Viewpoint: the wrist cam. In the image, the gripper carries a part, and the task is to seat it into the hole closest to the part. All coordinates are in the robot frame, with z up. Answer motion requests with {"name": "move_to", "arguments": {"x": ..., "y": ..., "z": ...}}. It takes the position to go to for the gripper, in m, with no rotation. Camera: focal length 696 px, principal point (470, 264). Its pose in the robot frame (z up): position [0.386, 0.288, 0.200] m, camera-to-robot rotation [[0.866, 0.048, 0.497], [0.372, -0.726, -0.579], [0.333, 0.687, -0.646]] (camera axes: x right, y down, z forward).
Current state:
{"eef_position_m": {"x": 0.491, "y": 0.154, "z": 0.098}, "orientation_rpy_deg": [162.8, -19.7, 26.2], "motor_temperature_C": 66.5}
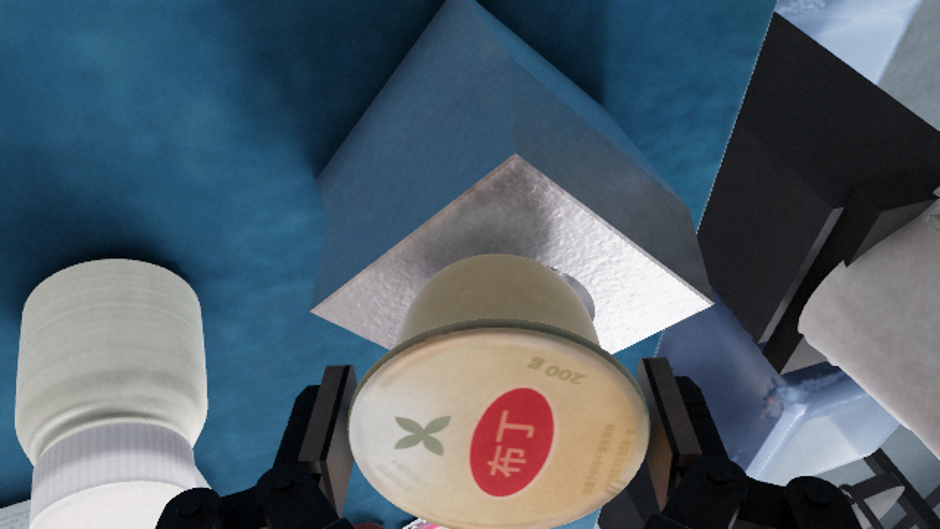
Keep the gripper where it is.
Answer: {"name": "move_to", "arguments": {"x": 0.491, "y": 0.154, "z": 0.098}}
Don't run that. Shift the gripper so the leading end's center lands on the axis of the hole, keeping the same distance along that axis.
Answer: {"name": "move_to", "arguments": {"x": 0.503, "y": 0.137, "z": 0.098}}
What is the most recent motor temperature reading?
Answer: 66.5 C
